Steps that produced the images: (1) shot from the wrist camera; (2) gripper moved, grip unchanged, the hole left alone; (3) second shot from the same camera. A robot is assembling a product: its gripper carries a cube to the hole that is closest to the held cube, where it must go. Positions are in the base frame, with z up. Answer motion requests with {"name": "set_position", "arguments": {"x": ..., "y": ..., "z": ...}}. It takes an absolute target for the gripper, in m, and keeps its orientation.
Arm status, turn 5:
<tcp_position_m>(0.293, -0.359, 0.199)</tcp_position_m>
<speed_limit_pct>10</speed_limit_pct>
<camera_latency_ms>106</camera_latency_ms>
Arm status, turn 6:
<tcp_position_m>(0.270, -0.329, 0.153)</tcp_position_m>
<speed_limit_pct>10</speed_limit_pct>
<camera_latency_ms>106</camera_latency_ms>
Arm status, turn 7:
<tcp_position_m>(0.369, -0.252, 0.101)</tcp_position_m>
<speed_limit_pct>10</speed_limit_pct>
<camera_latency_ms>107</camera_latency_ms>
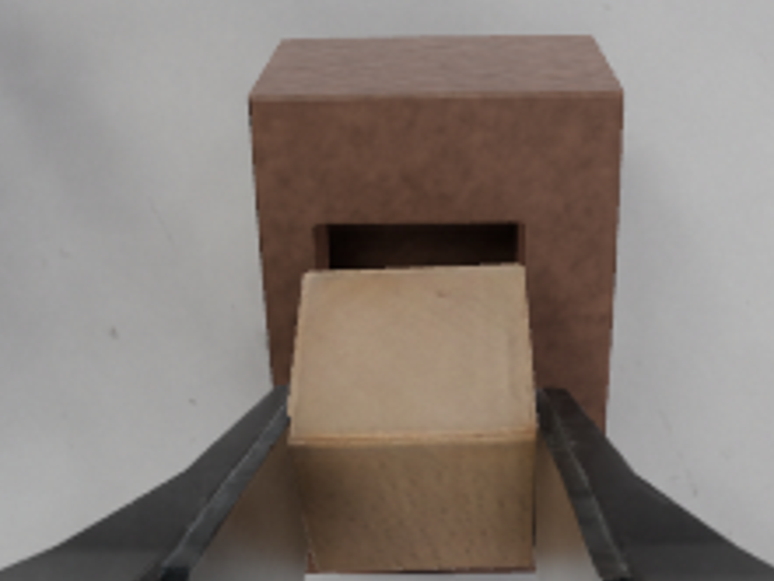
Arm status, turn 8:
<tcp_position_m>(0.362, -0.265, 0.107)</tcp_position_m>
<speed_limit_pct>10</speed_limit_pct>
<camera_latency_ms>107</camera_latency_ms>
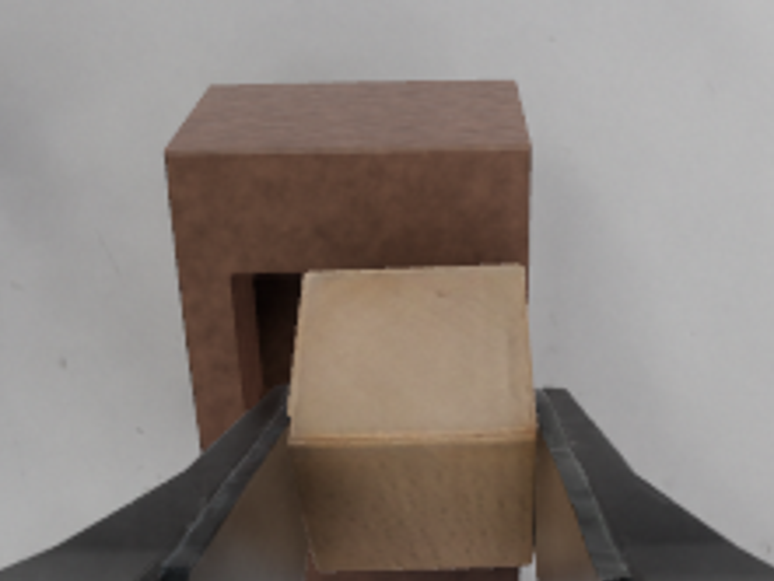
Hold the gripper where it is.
{"name": "set_position", "arguments": {"x": 0.362, "y": -0.265, "z": 0.107}}
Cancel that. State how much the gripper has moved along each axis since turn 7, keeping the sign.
(-0.007, -0.013, 0.006)
